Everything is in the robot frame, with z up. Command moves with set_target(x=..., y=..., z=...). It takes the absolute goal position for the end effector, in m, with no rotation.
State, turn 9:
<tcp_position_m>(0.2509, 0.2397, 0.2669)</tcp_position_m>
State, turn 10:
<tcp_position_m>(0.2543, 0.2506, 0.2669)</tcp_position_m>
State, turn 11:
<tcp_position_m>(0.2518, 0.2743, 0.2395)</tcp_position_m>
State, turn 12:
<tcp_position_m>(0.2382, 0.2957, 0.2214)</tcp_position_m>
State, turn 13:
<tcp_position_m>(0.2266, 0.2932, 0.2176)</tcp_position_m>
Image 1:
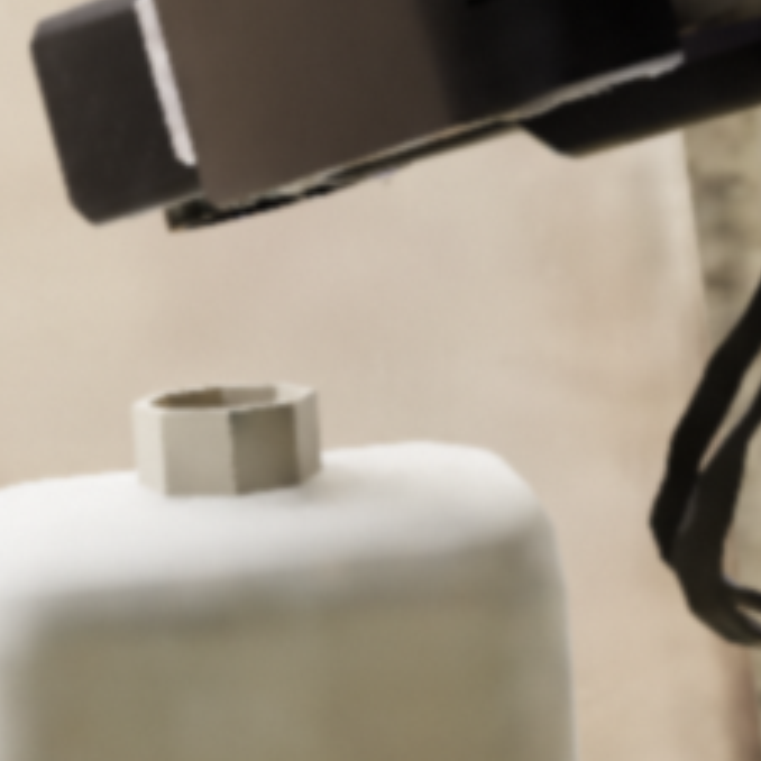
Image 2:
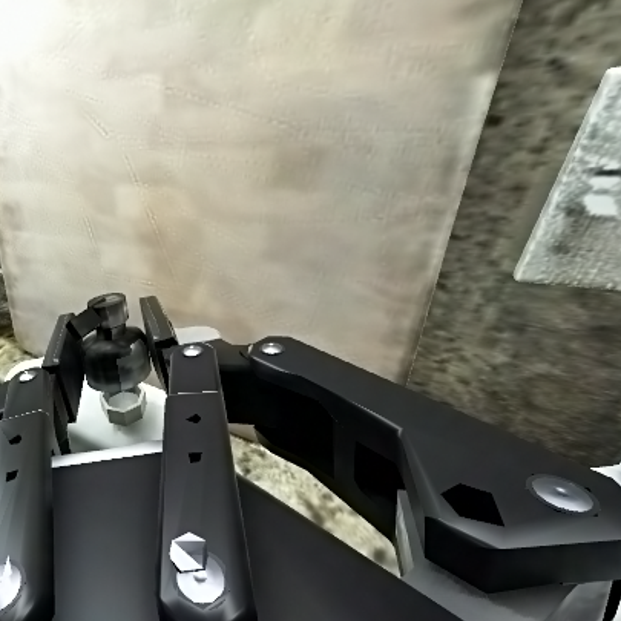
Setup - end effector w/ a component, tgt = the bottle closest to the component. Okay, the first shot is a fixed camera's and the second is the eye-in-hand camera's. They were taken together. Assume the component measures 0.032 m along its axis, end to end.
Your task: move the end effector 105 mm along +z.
set_target(x=0.2266, y=0.2932, z=0.3226)

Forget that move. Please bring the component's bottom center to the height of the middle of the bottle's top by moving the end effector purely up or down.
set_target(x=0.2266, y=0.2932, z=0.1971)
